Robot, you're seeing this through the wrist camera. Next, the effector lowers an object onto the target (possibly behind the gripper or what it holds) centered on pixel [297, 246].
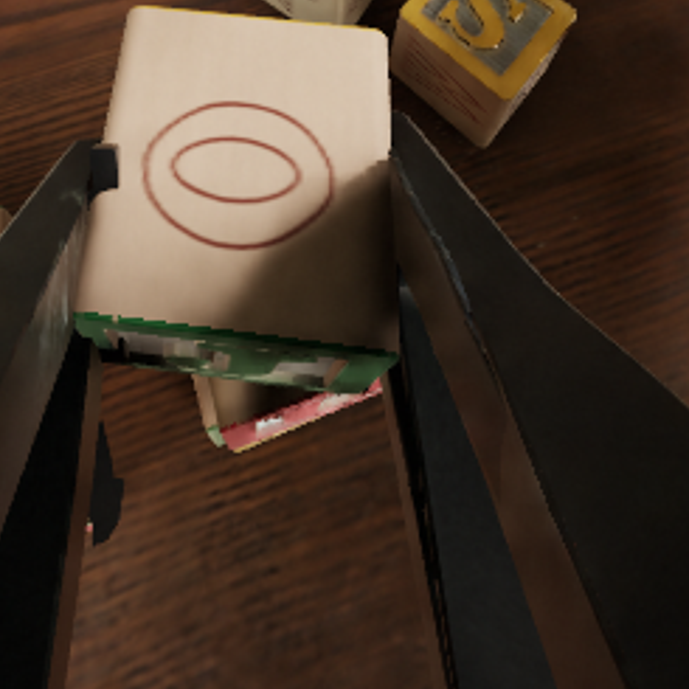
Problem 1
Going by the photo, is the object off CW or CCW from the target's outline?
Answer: It's off 22° CW.
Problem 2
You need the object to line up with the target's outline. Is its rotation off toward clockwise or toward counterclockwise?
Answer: It's off toward clockwise.
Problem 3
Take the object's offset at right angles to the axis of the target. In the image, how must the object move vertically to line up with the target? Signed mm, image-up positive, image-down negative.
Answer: -1 mm
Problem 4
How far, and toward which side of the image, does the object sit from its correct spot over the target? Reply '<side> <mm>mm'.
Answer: left 7mm
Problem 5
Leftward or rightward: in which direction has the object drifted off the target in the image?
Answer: Leftward
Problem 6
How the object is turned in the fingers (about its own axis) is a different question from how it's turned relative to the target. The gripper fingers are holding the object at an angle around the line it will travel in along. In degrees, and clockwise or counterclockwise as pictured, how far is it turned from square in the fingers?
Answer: 8 degrees, clockwise
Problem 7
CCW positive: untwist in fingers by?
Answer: +8°
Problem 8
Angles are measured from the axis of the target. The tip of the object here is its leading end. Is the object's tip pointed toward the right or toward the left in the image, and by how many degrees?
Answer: Toward the left, 3°
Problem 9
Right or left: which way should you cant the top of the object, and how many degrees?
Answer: Left, 3 degrees
